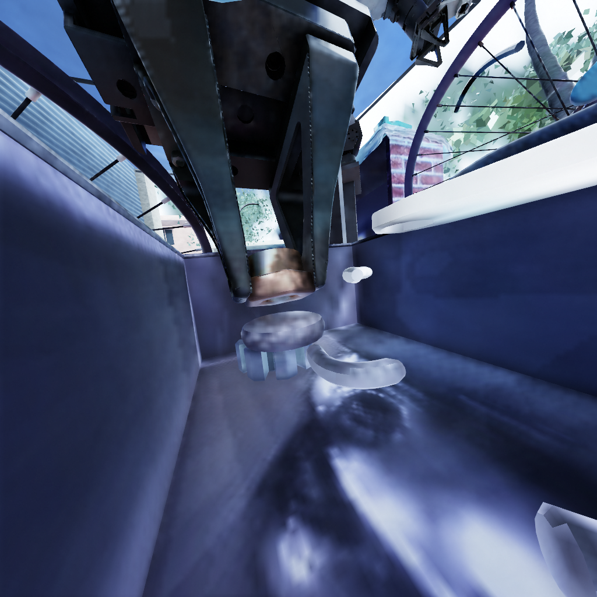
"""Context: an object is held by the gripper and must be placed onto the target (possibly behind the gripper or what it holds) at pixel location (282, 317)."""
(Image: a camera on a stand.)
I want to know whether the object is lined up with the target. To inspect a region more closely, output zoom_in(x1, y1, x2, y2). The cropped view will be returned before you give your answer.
zoom_in(230, 220, 370, 360)
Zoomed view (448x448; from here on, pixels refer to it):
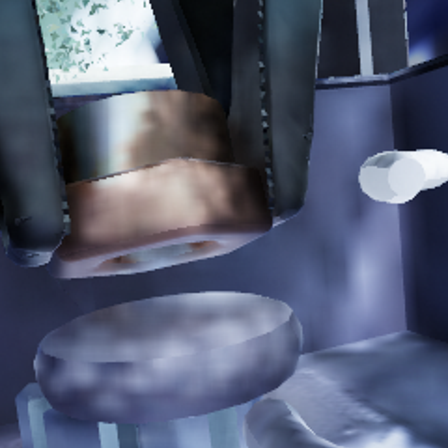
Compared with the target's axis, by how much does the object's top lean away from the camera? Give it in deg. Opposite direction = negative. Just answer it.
14
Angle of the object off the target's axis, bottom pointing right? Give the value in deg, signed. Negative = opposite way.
4
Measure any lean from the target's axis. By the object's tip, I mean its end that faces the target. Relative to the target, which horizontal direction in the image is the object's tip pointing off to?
Right
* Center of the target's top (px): [167, 314]
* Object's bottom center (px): [160, 257]
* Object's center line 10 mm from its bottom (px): [145, 176]
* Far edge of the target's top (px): [165, 292]
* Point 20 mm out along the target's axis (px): [147, 147]
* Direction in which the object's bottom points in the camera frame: [0.20, 0.97, -0.12]
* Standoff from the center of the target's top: 7 mm
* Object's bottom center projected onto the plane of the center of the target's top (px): [167, 315]
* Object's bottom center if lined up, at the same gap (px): [160, 256]
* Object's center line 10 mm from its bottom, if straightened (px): [150, 172]
